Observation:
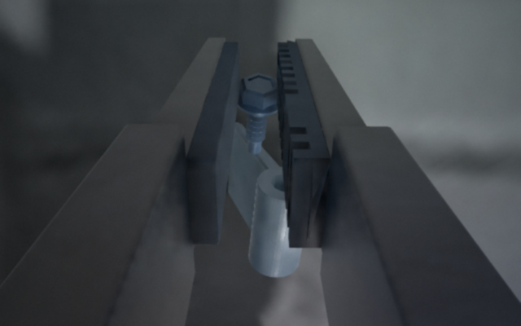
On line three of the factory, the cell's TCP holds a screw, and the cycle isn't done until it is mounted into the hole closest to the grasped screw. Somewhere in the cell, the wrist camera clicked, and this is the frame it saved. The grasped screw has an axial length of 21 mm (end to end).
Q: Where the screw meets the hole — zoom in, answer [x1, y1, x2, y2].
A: [150, 70, 340, 260]
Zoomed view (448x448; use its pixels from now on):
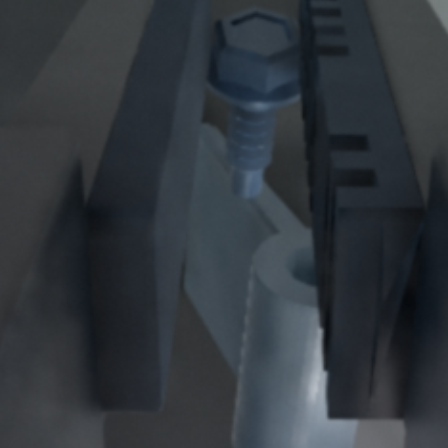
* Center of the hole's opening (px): (319, 266)
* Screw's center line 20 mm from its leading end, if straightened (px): (263, 18)
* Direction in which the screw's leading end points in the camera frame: [-0.08, 0.71, 0.70]
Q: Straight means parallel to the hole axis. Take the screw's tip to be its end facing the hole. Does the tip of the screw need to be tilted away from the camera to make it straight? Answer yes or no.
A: no
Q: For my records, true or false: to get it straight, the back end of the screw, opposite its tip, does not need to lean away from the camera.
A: False
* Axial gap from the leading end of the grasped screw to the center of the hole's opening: 9.6 mm
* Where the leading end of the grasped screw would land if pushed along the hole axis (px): (236, 271)
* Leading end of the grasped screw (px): (244, 197)
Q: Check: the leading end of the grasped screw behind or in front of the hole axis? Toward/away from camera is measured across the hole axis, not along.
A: In front
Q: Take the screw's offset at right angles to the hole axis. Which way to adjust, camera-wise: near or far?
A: Far.
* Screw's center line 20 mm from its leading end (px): (260, 37)
